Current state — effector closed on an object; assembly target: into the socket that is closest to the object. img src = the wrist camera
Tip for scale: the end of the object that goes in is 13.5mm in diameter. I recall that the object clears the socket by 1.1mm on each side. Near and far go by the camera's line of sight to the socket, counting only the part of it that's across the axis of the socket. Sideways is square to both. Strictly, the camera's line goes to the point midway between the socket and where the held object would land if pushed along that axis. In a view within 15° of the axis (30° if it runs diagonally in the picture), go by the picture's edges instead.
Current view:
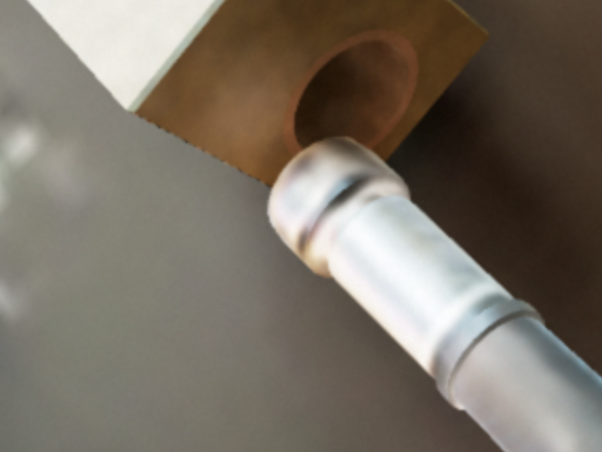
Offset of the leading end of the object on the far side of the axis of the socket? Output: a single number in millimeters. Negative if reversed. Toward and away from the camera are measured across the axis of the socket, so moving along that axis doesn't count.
-4

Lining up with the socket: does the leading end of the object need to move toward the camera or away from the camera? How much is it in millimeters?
Away, 4 mm

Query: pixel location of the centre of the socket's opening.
(352, 100)

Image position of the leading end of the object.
(312, 181)

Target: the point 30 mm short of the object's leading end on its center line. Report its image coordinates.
(487, 351)

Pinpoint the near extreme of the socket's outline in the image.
(321, 67)

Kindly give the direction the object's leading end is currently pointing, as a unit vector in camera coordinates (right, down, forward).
[-0.59, -0.56, 0.58]

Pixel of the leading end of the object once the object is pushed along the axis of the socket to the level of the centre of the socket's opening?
(278, 146)

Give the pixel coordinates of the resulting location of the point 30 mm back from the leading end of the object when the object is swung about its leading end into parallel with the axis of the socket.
(483, 357)
